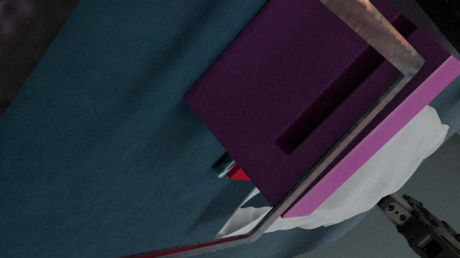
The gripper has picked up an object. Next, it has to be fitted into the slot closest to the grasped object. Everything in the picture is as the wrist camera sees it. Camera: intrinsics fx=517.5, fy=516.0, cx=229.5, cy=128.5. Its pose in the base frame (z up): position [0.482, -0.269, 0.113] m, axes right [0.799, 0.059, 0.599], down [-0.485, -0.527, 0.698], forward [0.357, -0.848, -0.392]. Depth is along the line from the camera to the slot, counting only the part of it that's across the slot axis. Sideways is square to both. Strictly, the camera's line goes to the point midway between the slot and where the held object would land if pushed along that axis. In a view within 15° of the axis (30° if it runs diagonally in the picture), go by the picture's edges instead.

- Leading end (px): (331, 154)
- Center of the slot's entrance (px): (359, 68)
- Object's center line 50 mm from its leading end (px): (259, 148)
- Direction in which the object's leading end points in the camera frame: [0.51, 0.07, 0.85]
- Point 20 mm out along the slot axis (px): (346, 56)
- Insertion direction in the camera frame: [0.45, 0.11, 0.89]
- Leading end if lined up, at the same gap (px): (340, 51)
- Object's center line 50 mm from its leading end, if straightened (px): (273, 141)
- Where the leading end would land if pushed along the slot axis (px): (351, 159)
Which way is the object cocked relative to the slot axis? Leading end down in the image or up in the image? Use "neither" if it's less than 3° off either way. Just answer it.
Up
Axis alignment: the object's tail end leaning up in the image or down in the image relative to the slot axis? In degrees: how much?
Down, 4°
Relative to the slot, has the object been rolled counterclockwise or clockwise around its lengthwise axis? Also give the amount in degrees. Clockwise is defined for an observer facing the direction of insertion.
Counterclockwise, 1°
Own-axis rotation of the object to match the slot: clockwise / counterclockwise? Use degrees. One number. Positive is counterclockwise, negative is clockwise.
-1
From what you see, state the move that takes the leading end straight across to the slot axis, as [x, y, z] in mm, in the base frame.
[20.2, 16.1, -22.7]
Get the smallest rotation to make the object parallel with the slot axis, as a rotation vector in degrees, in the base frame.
[1, 1, -4]
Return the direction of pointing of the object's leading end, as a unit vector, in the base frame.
[0.68, -0.73, 0.02]
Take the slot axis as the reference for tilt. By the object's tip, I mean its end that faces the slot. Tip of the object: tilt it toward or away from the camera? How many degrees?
Away, 2°
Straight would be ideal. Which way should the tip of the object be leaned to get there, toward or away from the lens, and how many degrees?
Away from the lens, 2°
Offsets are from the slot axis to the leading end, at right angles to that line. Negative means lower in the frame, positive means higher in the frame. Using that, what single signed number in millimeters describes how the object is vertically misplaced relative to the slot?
-30.7 mm
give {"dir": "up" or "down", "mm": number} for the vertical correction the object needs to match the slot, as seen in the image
{"dir": "up", "mm": 30.7}
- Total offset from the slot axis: 34.4 mm
